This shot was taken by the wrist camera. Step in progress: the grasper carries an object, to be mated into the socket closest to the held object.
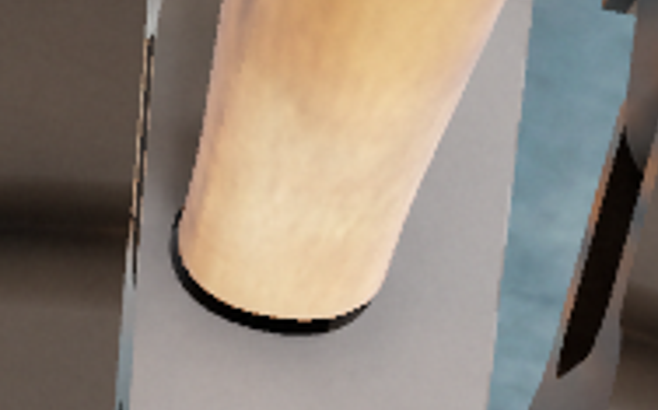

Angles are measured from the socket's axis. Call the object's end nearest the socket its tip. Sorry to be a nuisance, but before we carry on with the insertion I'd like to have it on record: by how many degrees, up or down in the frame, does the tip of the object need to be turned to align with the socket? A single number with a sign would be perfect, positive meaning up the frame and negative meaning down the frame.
+2.7°
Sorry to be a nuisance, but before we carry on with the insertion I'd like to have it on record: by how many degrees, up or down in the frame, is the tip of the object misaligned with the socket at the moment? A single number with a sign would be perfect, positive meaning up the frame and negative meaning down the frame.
-2.7°
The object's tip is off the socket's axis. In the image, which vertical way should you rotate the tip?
Up
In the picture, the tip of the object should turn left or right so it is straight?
left
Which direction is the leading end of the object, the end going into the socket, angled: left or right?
right
